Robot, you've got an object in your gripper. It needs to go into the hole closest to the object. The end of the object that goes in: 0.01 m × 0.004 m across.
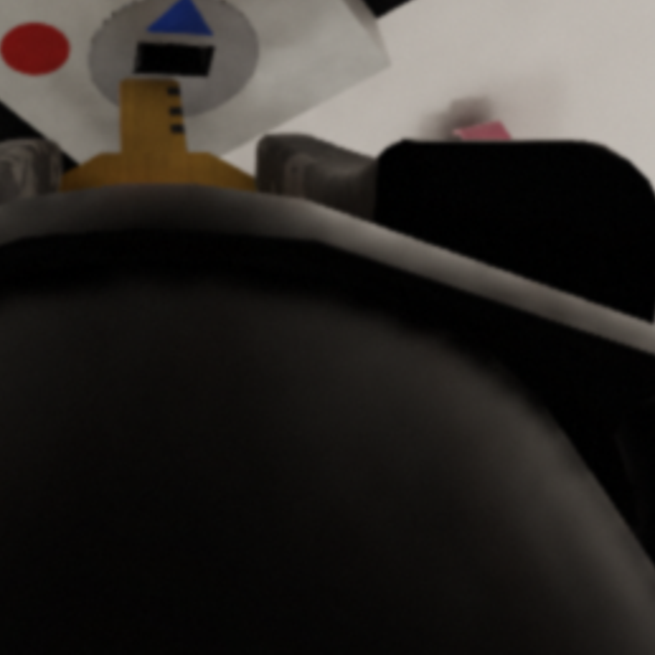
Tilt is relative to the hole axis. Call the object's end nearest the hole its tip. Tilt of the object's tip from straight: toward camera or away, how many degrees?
Away, 12.8°

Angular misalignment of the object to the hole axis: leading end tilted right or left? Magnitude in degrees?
0.5° right

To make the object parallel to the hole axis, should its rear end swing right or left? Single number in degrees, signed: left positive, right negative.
-0.5

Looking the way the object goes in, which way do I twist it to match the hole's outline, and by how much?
Clockwise, 6.1°

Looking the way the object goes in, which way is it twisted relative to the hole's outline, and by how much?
Counterclockwise, 6.1°
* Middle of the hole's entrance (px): (173, 59)
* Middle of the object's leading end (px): (148, 82)
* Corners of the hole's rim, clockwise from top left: (141, 44), (210, 48), (204, 74), (137, 70)
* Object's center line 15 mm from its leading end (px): (151, 131)
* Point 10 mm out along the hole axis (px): (178, 100)
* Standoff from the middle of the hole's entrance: 5.7 mm
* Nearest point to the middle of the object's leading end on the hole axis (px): (176, 82)
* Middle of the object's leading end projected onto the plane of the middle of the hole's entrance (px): (146, 59)
